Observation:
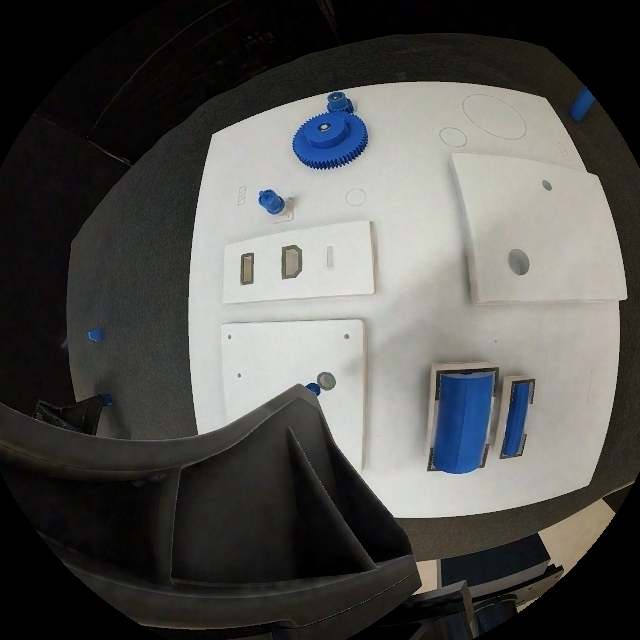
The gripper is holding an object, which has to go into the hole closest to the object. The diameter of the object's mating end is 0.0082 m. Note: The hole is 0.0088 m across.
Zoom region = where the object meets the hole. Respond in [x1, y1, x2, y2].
[290, 340, 390, 440]
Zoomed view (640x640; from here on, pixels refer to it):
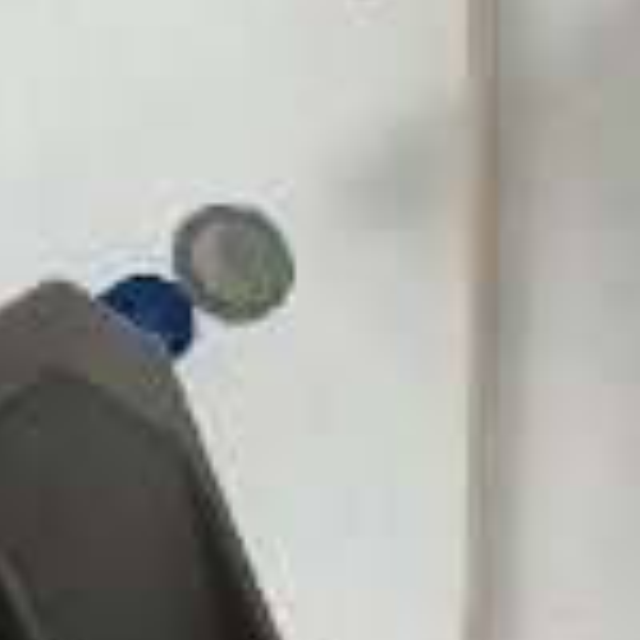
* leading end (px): [150, 319]
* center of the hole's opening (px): [231, 264]
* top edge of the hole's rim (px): [231, 221]
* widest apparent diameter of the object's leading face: 99 px
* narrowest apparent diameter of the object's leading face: 88 px
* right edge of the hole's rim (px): [274, 267]
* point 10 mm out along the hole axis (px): [201, 287]
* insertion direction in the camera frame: [0.31, 0.02, 0.95]
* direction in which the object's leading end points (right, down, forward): [0.32, 0.02, 0.95]
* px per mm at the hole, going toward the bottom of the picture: 9.6
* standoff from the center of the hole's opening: 28.8 mm
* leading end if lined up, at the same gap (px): [132, 338]
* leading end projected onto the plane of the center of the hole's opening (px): [246, 248]
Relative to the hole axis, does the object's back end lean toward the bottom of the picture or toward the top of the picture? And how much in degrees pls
Hard to tell from this view: somewhere between 9° up and 43° down. A closer look or another angle would help.
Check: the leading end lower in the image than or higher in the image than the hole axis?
higher
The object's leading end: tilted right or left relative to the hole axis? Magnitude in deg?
Hard to tell from this view: probably between 45° left and 6° right. I'd look again from closer, or from another side.
